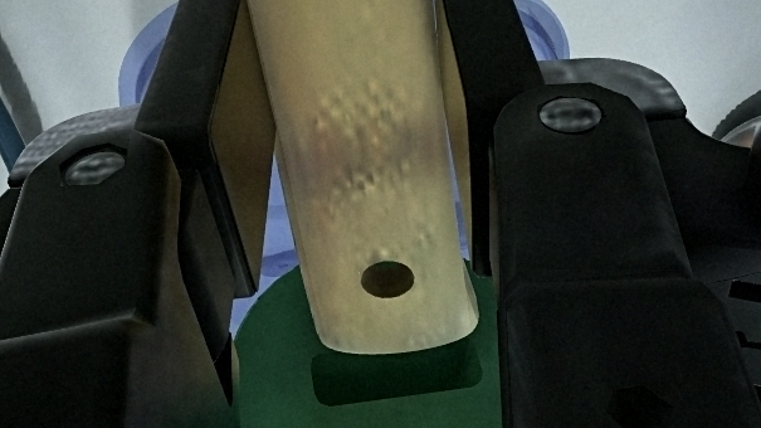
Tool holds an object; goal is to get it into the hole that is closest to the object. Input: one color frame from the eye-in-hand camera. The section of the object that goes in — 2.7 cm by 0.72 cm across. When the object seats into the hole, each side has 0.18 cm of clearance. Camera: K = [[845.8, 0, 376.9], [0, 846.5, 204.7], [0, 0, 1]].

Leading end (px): (401, 340)
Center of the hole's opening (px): (397, 370)
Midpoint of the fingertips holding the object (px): (348, 26)
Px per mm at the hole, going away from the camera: 4.8
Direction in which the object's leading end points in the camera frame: [0.13, 0.74, 0.66]
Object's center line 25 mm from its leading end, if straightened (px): (416, 248)
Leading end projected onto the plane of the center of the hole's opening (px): (397, 367)
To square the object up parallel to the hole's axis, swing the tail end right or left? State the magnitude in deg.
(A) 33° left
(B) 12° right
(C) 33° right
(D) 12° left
B
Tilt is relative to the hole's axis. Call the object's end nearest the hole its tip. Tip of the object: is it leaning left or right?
Right.
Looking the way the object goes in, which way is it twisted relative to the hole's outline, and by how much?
Clockwise, 8°
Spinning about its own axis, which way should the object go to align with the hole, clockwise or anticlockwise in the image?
It should go anticlockwise.
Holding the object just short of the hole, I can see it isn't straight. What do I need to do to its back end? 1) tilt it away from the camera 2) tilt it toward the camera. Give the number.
2
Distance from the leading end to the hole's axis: 1 mm
